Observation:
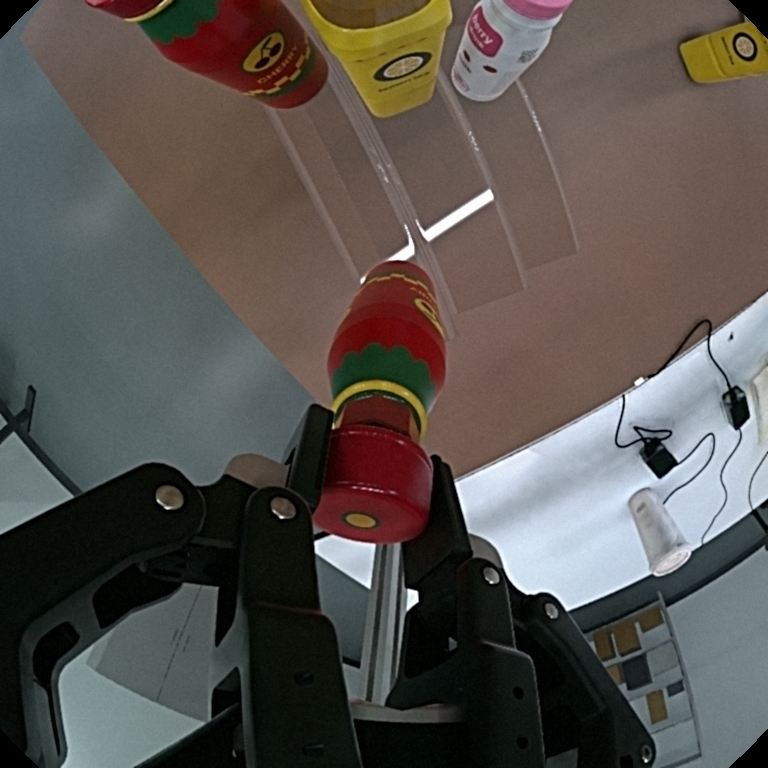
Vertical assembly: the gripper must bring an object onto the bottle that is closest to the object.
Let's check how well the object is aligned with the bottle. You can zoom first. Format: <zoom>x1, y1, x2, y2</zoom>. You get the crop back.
<zoom>230, 350, 460, 580</zoom>
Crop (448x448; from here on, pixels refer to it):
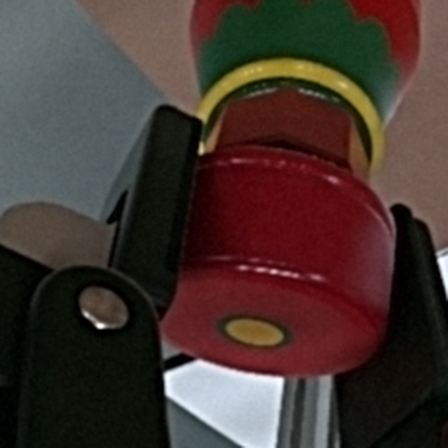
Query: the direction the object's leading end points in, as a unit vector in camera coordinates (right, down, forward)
[0.13, -0.67, 0.73]
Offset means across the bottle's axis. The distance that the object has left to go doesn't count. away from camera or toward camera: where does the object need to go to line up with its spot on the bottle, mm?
away from camera, 7 mm
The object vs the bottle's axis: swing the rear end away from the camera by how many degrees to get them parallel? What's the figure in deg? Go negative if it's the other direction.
-12.3
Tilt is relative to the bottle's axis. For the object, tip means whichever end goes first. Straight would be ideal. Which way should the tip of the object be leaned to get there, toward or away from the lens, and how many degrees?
Away from the lens, 12.3°
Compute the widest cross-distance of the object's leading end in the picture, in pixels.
238 px
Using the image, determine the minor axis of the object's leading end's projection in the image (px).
134 px
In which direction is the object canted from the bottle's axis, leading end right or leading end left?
Right
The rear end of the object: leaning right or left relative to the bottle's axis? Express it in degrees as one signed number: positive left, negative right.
+1.6
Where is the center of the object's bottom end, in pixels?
(275, 220)
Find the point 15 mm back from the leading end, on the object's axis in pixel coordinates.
(259, 308)
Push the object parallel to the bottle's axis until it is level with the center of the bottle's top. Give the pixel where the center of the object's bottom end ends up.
(282, 173)
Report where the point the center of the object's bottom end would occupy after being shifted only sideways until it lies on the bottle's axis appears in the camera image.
(271, 251)
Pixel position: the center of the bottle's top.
(278, 204)
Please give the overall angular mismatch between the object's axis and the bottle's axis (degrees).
12.4°
